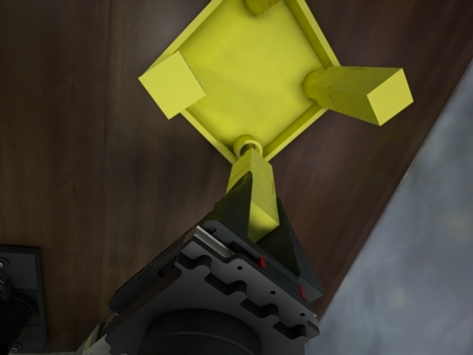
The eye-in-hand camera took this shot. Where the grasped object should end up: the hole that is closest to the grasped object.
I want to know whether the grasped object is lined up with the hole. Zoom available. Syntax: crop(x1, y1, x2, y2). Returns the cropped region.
crop(190, 120, 290, 220)
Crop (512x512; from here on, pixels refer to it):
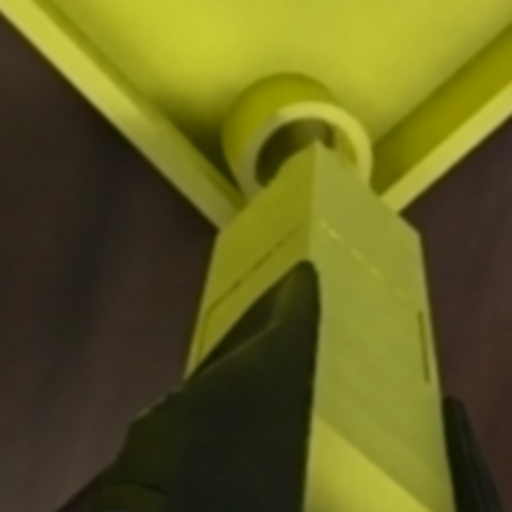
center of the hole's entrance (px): (306, 167)
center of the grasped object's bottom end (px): (319, 188)
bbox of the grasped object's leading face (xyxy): [273, 146, 364, 230]
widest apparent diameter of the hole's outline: 106 px
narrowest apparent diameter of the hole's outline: 96 px
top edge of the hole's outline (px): (307, 116)
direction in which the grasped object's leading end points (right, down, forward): [0.08, -0.45, 0.89]
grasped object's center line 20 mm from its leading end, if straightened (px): (340, 222)

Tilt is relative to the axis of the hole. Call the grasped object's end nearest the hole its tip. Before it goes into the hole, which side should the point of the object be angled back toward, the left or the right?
It should be angled back toward the left.

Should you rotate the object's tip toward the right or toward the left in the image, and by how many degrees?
Toward the left, 15°

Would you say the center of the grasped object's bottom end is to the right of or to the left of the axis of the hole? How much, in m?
0.000 m

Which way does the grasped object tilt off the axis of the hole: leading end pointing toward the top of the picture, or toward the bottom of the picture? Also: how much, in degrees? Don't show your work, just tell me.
1 deg up

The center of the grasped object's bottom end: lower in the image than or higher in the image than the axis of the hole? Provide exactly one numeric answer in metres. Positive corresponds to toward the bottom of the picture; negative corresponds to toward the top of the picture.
0.001
